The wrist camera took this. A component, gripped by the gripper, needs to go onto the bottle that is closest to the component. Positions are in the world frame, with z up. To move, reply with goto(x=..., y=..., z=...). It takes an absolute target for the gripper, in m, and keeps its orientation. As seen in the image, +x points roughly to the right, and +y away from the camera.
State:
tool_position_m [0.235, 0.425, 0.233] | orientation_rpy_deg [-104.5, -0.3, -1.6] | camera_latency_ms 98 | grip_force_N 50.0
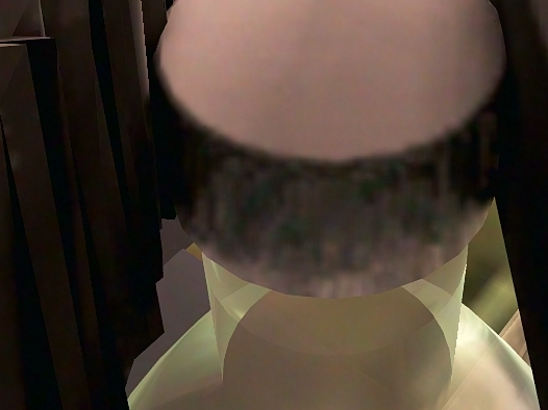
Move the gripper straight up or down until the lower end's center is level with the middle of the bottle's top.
goto(x=0.235, y=0.425, z=0.225)

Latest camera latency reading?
98 ms

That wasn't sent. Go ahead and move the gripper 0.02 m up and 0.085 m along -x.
goto(x=0.150, y=0.425, z=0.253)
